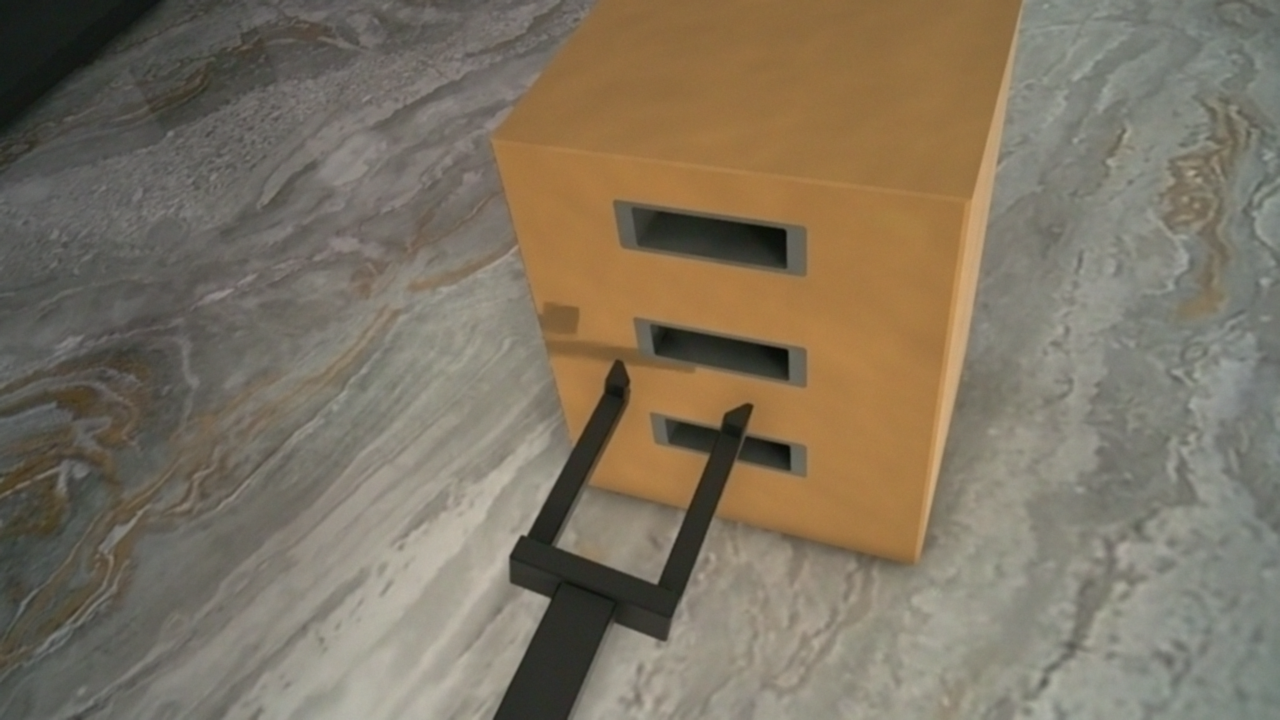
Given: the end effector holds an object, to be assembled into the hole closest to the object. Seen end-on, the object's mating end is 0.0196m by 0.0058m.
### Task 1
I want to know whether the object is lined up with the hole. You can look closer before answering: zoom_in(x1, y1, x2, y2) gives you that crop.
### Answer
zoom_in(350, 50, 1020, 720)
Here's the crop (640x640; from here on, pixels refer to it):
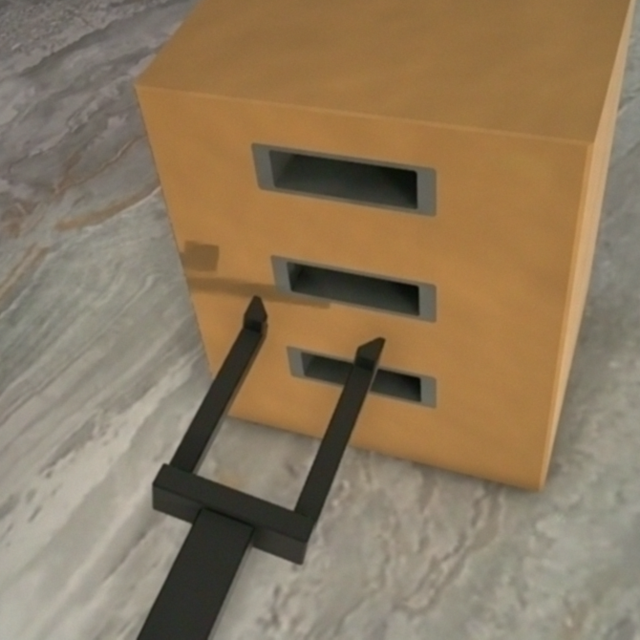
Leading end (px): [317, 328]
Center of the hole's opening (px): [352, 288]
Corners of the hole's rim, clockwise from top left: [285, 261], [419, 285], [419, 316], [290, 291]
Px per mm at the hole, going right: 6.8
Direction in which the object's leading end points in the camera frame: [0.34, -0.66, 0.67]
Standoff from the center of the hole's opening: 9 mm
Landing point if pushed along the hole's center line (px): [338, 282]
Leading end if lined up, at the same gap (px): [331, 335]
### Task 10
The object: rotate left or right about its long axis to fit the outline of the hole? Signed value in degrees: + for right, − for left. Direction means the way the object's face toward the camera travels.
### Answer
-11.6
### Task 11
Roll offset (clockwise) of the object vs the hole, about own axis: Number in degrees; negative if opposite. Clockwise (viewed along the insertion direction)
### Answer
11.6
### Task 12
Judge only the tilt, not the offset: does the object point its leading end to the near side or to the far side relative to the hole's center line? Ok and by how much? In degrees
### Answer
Far side, 4.0 degrees
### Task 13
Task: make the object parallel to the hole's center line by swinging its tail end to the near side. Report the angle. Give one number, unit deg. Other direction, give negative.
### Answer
-4.0
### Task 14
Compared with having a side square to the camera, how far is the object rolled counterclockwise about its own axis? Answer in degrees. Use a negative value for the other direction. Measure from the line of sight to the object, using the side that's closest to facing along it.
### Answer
9.3
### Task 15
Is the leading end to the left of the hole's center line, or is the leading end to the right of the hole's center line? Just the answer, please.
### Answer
Left
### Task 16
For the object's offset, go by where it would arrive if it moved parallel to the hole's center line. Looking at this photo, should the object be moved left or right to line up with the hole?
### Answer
It should be moved right.
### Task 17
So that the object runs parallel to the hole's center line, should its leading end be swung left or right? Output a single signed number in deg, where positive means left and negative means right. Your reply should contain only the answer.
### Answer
0.0
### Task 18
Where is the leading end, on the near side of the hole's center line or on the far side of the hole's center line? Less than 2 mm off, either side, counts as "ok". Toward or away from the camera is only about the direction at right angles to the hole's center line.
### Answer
ok
